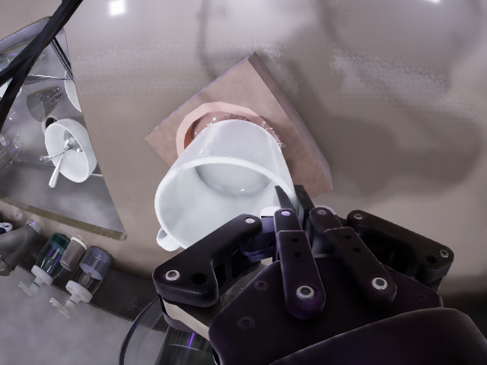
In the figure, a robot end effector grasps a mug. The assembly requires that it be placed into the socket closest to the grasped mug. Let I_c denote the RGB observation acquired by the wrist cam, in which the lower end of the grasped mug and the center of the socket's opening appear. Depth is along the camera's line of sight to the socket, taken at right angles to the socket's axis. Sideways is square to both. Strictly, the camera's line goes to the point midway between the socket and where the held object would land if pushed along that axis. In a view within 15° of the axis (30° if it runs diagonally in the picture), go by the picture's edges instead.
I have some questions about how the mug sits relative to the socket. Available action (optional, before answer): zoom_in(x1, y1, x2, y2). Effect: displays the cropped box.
zoom_in(130, 70, 320, 260)
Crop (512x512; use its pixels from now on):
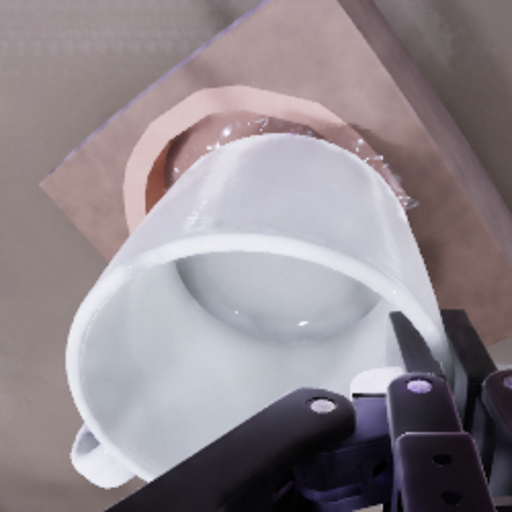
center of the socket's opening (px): (258, 227)
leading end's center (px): (287, 239)
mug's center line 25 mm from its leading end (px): (278, 288)
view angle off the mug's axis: 33 degrees
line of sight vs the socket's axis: 35 degrees
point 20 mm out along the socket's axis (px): (243, 261)
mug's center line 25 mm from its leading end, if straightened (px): (268, 287)
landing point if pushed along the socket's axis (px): (296, 216)
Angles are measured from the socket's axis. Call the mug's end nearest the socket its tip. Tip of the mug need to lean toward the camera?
Yes
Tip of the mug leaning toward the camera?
No
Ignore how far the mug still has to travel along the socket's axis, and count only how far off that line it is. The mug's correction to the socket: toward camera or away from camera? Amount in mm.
Away from camera, 9.6 mm.
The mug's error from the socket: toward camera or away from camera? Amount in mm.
Toward camera, 9.6 mm.
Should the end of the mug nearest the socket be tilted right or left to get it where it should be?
right
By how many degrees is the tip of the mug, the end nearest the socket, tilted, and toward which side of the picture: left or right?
6° to the left
